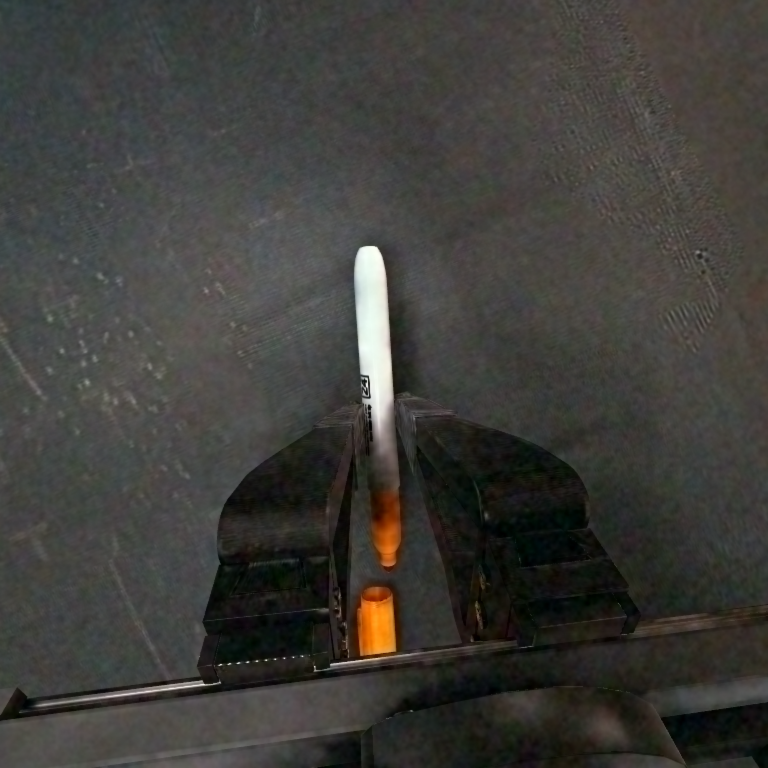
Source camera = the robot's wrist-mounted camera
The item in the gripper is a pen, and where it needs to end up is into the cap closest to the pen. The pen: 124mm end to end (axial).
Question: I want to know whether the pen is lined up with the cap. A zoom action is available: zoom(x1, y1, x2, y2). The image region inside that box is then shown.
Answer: zoom(300, 480, 470, 650)
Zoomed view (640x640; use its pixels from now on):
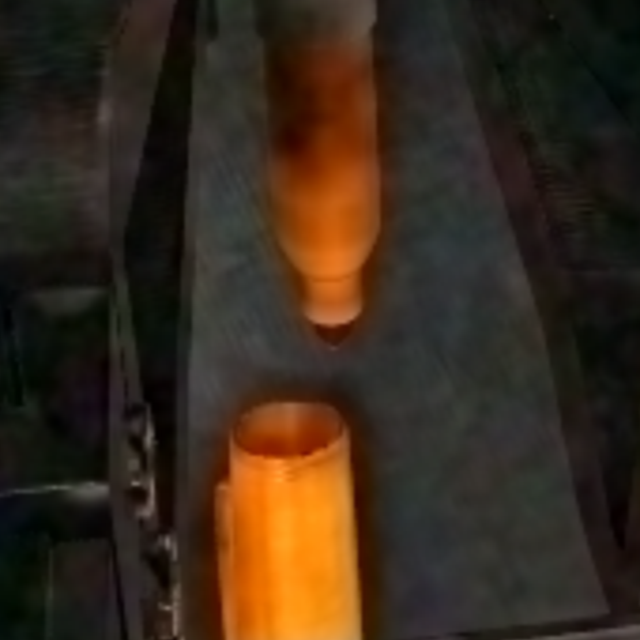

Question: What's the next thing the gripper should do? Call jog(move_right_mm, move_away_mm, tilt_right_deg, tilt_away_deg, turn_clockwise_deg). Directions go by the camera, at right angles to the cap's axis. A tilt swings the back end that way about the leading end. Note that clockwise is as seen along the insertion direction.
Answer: jog(-5.6, 7.4, 0, 11, 0)
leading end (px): (335, 346)
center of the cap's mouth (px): (288, 428)
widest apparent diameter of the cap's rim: 102 px
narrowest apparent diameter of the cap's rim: 52 px
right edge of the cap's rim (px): (339, 424)
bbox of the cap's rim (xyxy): [237, 402, 338, 455]
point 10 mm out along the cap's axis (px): (282, 337)
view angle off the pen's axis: 54 degrees
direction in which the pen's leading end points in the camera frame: [0.06, 0.98, 0.19]
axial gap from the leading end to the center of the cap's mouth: 12.0 mm
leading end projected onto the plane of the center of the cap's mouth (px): (342, 460)
